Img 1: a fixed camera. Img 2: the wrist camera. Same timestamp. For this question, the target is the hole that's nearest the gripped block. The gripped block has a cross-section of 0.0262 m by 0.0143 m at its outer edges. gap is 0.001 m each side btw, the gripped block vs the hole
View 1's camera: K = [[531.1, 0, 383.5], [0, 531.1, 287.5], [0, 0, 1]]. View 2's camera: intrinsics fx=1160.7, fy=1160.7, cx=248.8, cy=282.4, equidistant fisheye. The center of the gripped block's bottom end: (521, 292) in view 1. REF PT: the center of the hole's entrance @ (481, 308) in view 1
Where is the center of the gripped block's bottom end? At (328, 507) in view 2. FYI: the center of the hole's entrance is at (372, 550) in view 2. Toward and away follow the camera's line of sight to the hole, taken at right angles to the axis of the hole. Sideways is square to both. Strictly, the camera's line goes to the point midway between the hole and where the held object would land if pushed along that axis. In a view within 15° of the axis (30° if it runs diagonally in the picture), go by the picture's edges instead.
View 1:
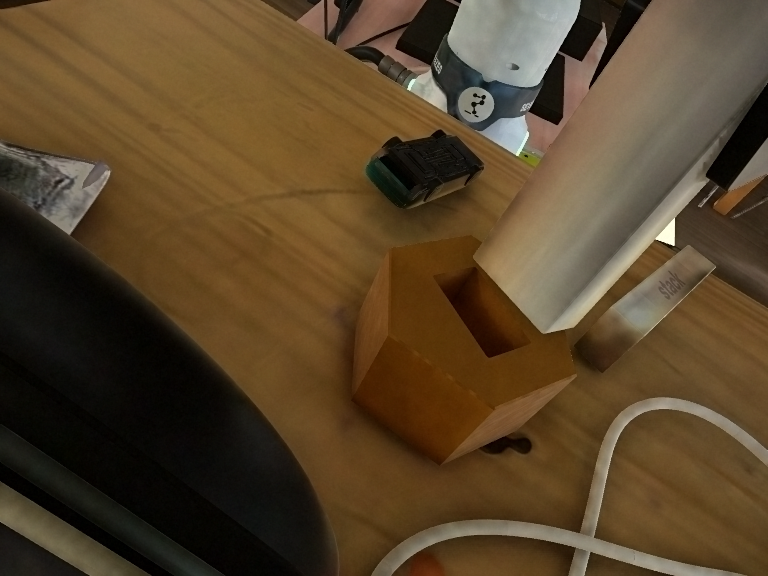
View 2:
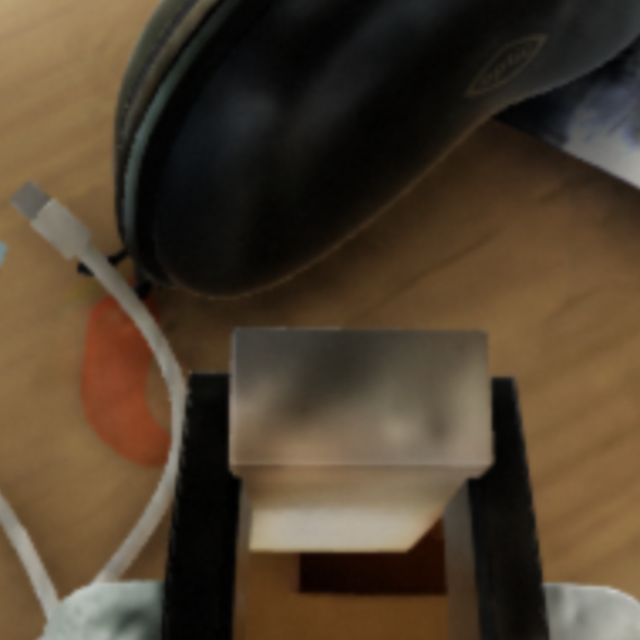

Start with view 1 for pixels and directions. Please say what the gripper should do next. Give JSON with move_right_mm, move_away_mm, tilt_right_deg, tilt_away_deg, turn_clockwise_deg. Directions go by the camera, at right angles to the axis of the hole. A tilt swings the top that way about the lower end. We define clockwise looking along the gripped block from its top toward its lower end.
{"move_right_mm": -5.6, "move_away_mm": 4.8, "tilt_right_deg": -1, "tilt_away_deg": -13, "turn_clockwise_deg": 2}

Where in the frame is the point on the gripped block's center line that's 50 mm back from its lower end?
(671, 105)

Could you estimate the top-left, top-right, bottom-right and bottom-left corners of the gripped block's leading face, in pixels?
(470, 257), (504, 256), (573, 328), (542, 335)

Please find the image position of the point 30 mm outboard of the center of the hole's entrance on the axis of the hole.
(538, 230)

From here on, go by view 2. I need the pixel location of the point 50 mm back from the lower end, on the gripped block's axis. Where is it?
(347, 446)

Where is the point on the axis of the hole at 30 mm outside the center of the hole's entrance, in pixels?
(371, 487)

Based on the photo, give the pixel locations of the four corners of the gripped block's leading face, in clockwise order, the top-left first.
(248, 464), (408, 464), (409, 551), (247, 550)

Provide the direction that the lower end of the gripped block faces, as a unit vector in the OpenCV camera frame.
[0.02, 0.34, 0.94]

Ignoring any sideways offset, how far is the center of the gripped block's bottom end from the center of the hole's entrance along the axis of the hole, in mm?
16.3 mm

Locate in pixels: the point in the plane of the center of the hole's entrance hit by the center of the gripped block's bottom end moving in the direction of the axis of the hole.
(332, 540)

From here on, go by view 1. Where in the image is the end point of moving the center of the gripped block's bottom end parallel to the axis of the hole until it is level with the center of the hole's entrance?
(490, 331)
